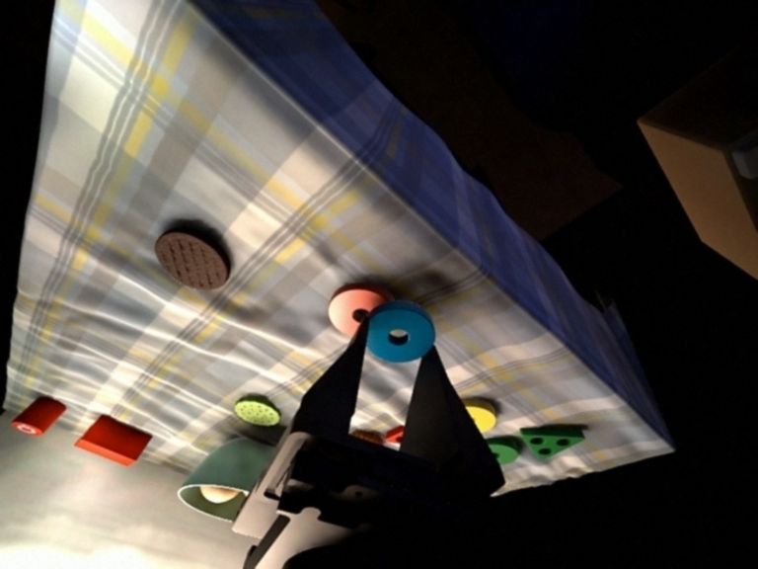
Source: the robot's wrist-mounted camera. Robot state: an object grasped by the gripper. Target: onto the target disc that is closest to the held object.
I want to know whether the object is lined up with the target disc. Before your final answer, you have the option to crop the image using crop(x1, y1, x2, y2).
crop(280, 190, 530, 440)
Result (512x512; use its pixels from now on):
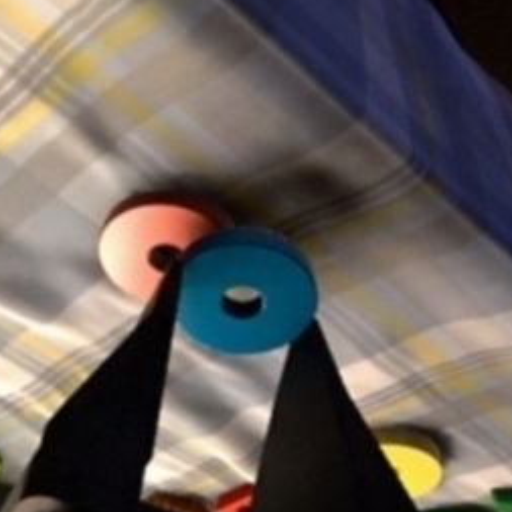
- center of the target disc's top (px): (167, 259)
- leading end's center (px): (242, 285)
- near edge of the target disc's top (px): (172, 203)
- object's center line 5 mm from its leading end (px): (242, 296)
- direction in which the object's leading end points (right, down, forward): [0.06, -0.55, 0.83]
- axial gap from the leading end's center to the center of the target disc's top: 6 mm
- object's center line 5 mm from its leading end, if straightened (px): (241, 297)
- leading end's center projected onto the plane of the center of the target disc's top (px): (243, 270)

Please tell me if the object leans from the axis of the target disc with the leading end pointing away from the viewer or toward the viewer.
away

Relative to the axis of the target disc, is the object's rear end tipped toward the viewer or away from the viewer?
toward

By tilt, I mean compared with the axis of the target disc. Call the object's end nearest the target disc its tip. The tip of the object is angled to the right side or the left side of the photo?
It is angled to the left side.

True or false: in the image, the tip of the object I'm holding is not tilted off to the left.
False
